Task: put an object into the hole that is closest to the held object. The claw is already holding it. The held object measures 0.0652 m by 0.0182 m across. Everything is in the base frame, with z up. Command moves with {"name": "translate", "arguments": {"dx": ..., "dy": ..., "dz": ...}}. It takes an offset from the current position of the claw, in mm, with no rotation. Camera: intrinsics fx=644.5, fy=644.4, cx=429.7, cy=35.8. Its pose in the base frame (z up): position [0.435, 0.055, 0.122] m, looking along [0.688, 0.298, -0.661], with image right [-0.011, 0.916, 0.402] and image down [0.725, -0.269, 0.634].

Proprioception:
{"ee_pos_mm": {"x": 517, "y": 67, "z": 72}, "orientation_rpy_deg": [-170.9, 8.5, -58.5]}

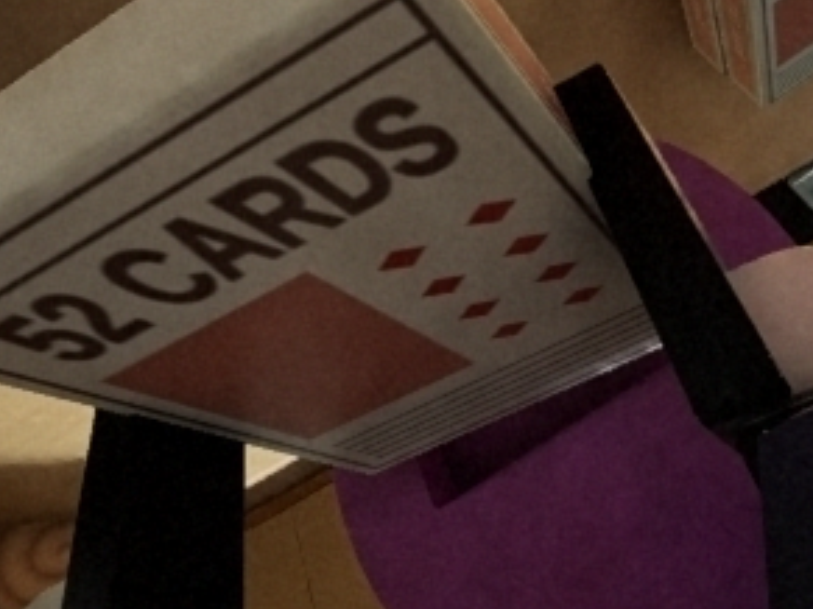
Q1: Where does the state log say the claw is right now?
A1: {"x": 517, "y": 67, "z": 72}
